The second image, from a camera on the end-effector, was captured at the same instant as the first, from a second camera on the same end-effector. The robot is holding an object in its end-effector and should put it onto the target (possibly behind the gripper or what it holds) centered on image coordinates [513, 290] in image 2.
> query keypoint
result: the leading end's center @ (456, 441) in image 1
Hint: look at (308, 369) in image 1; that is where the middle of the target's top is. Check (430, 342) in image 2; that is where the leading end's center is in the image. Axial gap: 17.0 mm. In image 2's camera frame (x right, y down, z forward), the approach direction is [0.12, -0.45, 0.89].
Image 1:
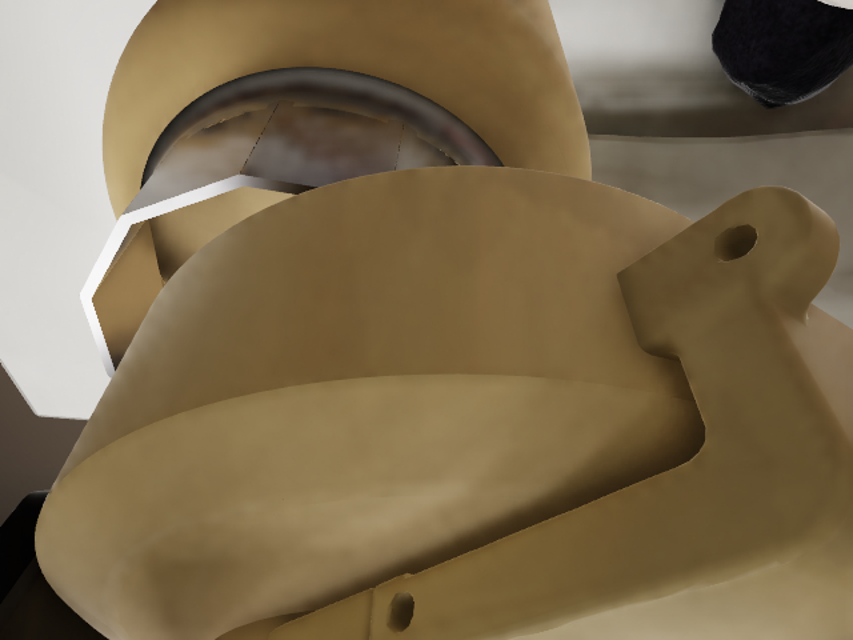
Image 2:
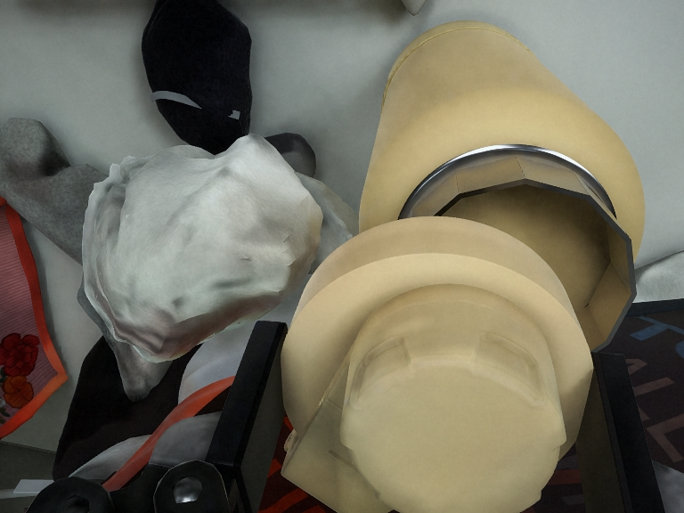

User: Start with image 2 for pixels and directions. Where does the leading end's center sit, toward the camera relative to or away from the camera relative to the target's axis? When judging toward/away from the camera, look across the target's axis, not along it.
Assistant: away

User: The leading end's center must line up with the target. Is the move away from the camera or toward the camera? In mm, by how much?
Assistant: 2.0 mm toward

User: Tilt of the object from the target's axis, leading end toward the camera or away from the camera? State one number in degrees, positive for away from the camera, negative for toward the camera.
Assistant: 0

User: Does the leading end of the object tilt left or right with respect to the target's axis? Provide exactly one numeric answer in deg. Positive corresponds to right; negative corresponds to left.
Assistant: 1
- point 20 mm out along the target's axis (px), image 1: (275, 494)
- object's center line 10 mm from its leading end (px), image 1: (455, 525)
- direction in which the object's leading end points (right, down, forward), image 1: [0.04, -0.70, 0.72]
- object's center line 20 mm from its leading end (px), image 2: (429, 394)
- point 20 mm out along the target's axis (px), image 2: (525, 332)
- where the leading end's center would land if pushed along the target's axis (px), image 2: (429, 307)
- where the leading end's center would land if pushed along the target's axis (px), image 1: (458, 333)
